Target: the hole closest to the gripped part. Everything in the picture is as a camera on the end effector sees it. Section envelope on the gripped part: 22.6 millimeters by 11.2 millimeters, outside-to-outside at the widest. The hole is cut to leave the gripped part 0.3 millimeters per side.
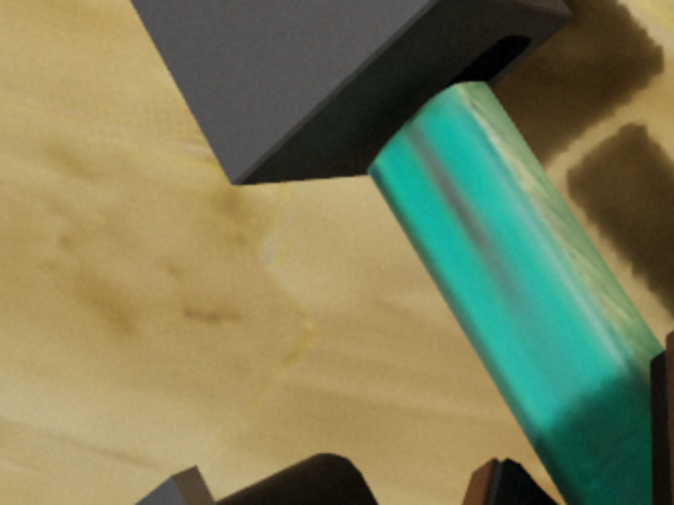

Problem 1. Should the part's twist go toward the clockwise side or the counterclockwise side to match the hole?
clockwise
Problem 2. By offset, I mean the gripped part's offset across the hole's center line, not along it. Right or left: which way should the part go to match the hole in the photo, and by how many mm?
Right, 9.8 mm
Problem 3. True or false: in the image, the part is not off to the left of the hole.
False
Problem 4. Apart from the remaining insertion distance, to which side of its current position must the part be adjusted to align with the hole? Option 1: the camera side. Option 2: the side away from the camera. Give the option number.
2
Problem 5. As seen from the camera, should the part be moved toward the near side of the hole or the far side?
far
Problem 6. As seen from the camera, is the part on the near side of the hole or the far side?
near
